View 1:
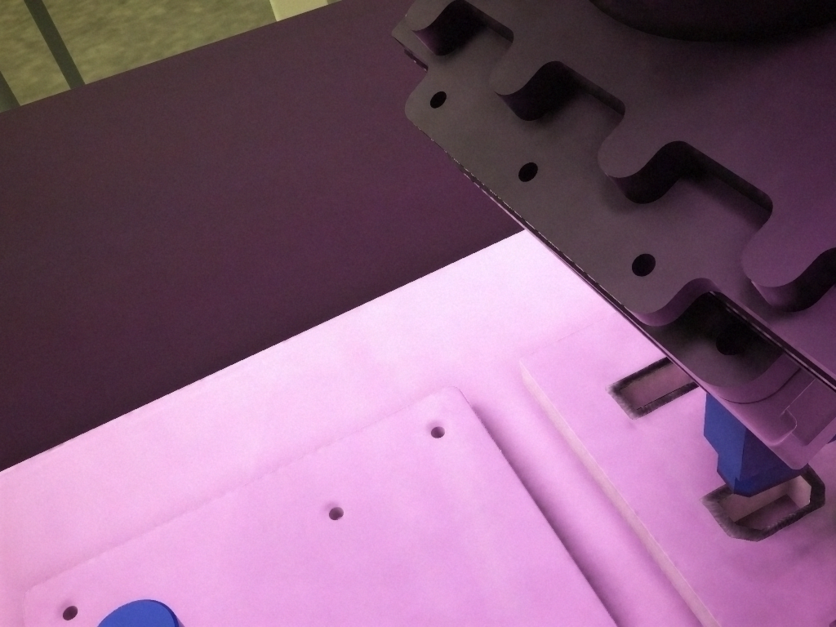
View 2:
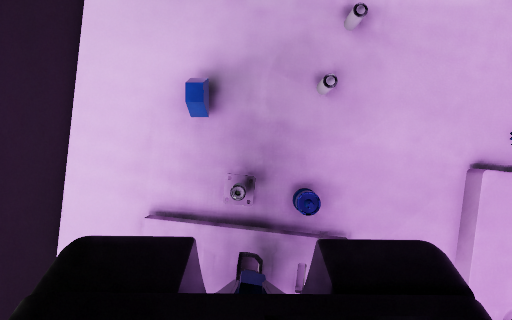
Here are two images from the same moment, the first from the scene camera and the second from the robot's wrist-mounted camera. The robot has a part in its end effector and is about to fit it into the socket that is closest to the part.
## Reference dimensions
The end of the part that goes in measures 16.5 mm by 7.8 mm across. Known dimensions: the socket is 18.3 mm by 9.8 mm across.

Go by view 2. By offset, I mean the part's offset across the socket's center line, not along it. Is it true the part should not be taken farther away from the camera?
Yes
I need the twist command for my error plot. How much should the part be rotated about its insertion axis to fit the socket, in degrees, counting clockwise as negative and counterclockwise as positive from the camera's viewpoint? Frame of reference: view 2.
4°
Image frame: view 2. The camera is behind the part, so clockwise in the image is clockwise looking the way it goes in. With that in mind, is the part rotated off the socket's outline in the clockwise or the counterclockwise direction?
It's rotated off in the clockwise direction.
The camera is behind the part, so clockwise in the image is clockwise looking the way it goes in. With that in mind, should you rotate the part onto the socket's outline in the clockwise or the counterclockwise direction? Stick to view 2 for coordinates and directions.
Rotate it in the counterclockwise direction.
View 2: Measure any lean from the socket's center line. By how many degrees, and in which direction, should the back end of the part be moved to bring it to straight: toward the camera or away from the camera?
2°, away from the camera
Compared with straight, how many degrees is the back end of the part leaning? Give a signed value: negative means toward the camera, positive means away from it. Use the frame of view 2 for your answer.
-2°
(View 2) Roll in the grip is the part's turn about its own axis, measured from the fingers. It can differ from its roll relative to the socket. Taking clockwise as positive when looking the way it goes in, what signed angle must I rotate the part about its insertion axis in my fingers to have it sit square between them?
-9°
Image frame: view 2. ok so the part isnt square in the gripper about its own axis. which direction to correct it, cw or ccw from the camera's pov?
ccw
